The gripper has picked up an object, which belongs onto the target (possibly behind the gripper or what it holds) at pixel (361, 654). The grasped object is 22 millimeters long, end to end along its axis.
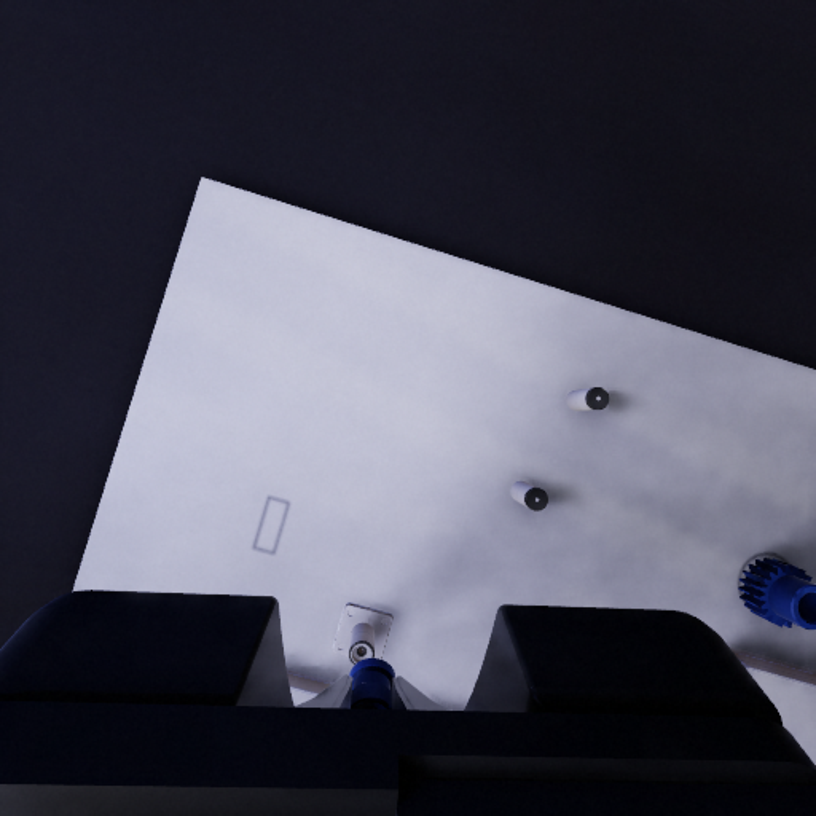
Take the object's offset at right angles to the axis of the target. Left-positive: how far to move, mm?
3.6 mm
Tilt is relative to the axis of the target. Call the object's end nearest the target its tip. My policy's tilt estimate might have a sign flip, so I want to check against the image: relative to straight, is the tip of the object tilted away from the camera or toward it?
The tip is tilted toward the camera.
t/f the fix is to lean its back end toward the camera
true
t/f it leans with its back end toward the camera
false
